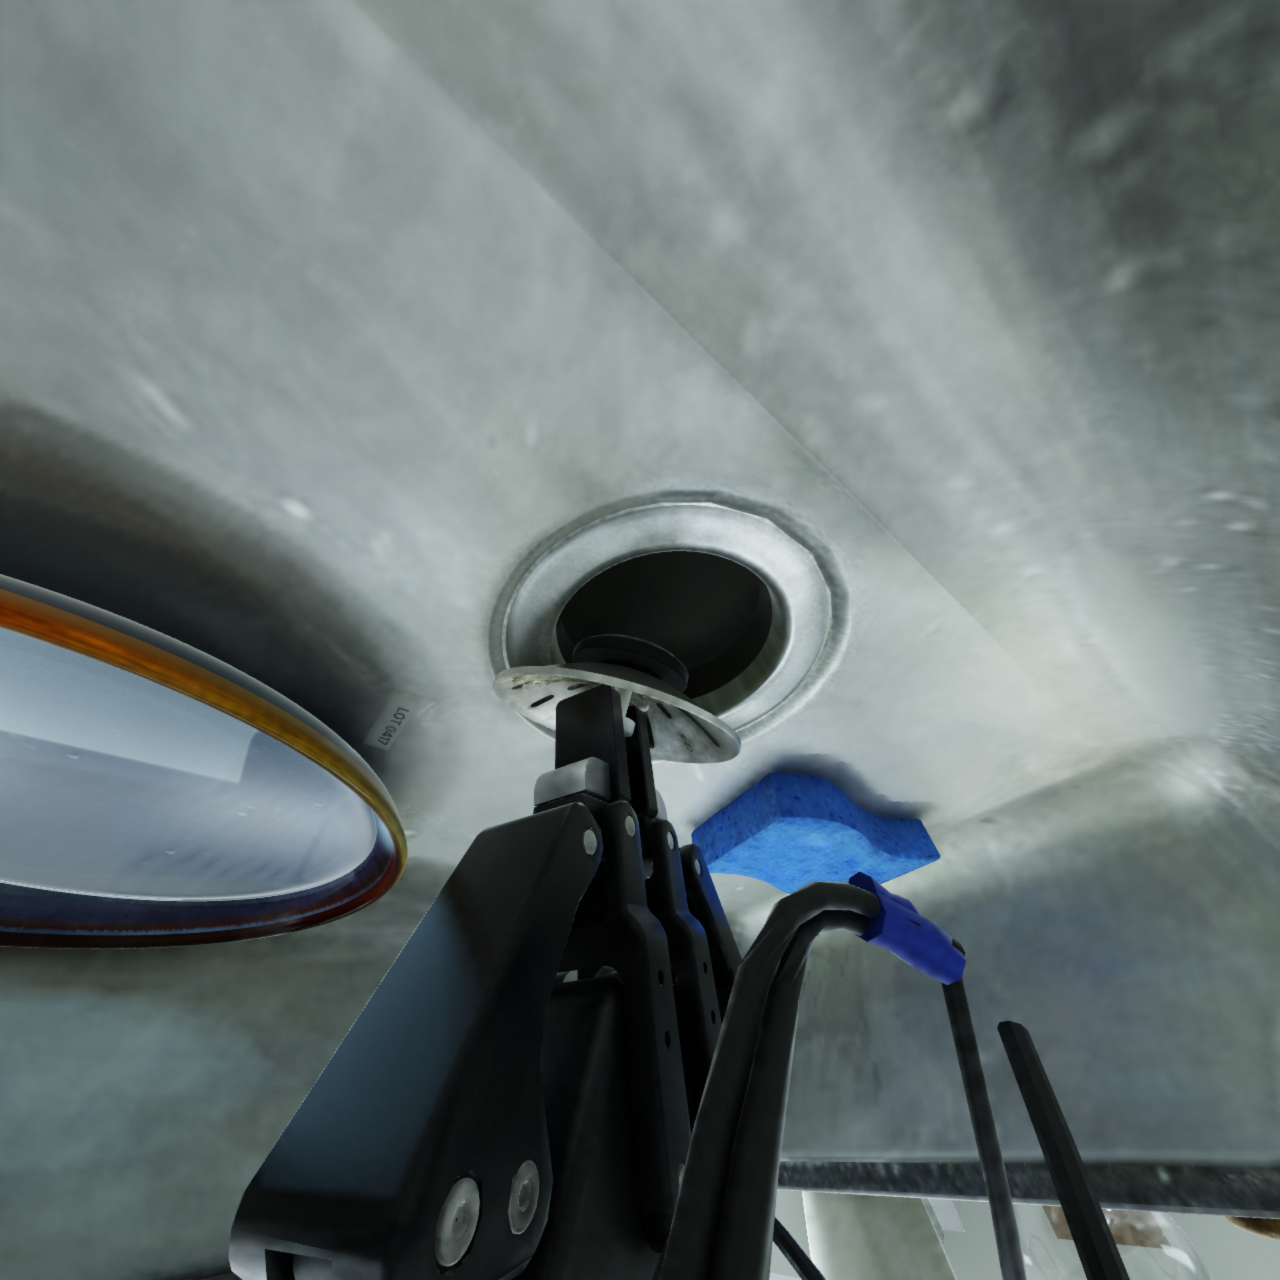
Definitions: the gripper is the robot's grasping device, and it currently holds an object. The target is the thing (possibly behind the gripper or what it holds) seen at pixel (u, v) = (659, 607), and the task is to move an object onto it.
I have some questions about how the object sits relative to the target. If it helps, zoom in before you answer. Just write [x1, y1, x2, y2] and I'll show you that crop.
[370, 370, 830, 830]
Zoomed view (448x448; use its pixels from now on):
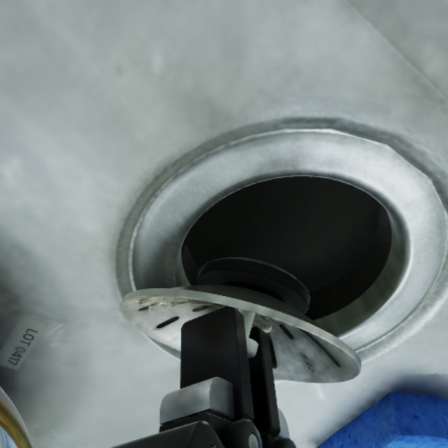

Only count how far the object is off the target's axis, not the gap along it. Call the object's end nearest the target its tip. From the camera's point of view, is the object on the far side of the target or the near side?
The near side

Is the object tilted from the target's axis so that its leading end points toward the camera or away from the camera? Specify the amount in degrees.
toward, 20°

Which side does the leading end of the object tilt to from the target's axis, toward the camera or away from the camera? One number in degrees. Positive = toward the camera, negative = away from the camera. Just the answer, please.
20

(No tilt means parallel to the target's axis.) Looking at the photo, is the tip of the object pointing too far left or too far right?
It's pointing too far right.

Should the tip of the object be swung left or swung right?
It should be swung left.

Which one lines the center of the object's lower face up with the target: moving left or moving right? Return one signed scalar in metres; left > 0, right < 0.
-0.013

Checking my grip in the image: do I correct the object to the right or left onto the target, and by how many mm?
Right, 13 mm

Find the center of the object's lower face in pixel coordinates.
[256, 279]

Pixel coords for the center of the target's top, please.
[282, 230]

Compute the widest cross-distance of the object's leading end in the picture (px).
102 px

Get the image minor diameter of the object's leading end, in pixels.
40 px

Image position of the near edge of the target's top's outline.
[272, 139]

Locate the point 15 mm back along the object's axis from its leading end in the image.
[246, 317]

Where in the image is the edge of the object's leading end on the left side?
[208, 270]

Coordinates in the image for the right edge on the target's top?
[378, 217]

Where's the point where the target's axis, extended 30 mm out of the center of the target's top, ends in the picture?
[290, 278]

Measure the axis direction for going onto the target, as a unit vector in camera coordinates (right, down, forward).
[-0.07, -0.66, 0.75]

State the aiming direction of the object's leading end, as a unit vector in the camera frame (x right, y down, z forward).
[0.24, -0.87, 0.43]

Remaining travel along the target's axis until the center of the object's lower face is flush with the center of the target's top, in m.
0.030 m

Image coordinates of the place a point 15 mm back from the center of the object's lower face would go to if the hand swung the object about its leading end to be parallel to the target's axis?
[259, 310]

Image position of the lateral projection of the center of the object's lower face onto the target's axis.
[291, 279]

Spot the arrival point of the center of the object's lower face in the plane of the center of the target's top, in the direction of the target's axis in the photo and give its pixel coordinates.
[252, 230]
